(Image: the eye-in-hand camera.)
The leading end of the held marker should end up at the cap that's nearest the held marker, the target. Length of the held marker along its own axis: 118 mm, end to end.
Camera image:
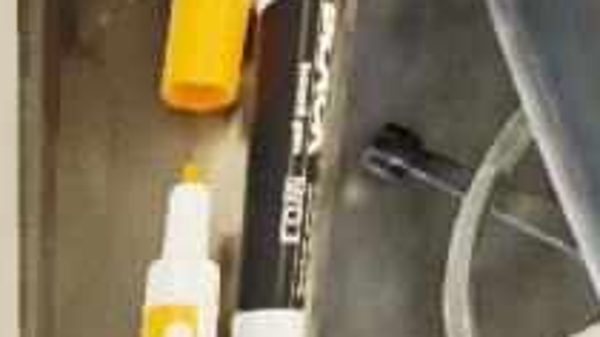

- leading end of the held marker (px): [192, 165]
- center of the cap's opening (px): [197, 96]
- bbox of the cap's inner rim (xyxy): [169, 84, 226, 107]
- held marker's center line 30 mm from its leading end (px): [182, 288]
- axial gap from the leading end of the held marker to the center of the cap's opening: 0.0166 m
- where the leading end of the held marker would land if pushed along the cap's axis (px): [203, 88]
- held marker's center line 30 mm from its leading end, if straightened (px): [175, 294]
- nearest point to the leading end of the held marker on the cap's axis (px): [187, 170]

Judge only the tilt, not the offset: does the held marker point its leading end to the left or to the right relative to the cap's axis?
left

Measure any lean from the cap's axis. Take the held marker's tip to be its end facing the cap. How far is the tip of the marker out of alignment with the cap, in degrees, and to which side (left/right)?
3 degrees, left

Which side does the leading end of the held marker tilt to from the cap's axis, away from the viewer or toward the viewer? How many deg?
away, 13 deg

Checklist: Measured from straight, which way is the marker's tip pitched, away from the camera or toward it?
The tip is pitched 13° away from the camera.

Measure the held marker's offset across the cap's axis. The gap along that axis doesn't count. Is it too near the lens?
Yes

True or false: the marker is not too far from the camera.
True

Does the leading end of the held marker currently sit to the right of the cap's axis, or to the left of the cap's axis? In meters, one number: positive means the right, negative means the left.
0.0011

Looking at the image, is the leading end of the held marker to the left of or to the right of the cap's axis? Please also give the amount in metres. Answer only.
right, 0.0011 m
